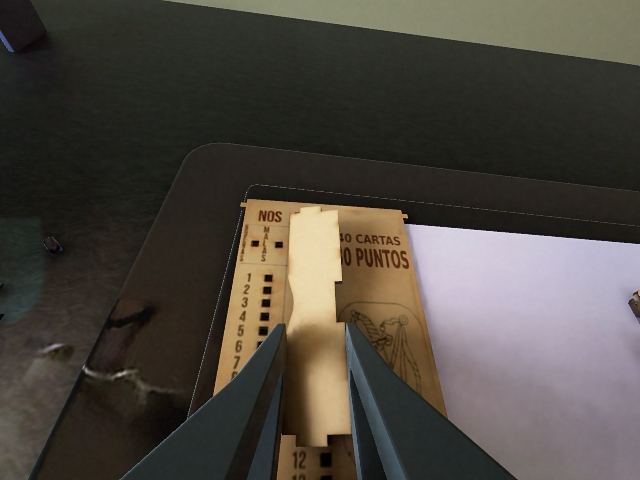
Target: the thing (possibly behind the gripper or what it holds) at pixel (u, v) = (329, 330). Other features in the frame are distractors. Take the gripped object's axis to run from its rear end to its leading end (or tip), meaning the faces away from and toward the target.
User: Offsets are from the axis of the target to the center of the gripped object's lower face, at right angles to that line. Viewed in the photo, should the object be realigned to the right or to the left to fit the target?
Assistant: Right

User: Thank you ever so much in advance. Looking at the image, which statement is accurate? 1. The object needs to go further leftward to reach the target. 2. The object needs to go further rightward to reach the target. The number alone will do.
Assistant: 2

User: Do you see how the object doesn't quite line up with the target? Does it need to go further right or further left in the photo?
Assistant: It needs to go further right.

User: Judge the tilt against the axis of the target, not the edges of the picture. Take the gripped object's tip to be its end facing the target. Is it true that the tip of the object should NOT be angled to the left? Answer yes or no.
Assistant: no

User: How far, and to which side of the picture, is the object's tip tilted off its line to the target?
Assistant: 11° to the right

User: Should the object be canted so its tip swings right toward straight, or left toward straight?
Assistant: Left

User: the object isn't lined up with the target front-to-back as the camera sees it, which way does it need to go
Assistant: forward, toward the camera

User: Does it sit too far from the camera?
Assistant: Yes.

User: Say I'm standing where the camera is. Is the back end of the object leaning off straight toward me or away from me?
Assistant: Toward

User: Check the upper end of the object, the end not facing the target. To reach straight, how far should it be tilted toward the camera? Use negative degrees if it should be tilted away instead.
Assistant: -9°
